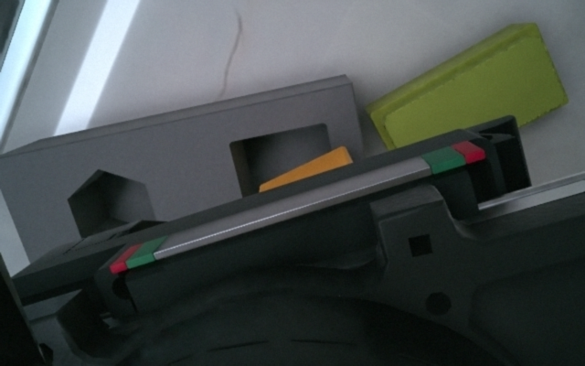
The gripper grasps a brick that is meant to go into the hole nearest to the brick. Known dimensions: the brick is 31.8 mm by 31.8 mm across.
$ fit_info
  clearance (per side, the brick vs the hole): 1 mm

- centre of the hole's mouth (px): (287, 179)
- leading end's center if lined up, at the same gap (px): (286, 183)
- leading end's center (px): (321, 204)
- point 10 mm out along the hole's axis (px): (286, 188)
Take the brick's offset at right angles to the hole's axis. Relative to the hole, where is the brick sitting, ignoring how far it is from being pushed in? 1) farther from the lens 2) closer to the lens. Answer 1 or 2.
1
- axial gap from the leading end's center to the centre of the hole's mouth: 4 mm
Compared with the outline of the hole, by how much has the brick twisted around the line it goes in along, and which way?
Anticlockwise, 15°.
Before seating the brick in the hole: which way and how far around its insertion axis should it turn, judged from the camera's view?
clockwise 15°
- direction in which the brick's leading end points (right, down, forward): [0.01, -0.40, 0.92]
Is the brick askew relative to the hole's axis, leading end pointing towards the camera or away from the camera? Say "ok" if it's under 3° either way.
towards
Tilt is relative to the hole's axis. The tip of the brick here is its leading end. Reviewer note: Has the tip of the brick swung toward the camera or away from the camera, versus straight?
The tip has swung 6° toward the camera.
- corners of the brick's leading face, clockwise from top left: (258, 185), (344, 144), (382, 221), (301, 257)
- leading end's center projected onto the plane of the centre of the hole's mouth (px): (321, 199)
